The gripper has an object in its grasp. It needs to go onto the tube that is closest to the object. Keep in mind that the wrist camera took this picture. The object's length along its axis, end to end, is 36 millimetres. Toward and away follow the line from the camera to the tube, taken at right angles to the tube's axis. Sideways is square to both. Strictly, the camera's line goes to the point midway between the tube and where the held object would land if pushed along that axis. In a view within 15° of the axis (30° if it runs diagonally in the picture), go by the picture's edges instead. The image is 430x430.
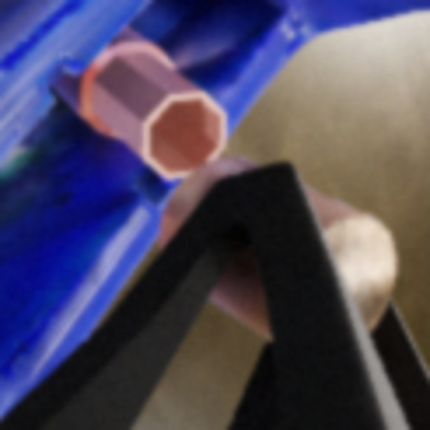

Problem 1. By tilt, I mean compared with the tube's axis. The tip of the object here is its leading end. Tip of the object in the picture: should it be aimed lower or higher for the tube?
higher
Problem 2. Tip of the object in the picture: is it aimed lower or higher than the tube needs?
lower
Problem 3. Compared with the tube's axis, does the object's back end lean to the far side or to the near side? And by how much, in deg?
Far side, 3°
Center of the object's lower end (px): (216, 221)
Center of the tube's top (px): (185, 135)
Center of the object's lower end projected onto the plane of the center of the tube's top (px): (161, 170)
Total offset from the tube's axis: 9.0 mm
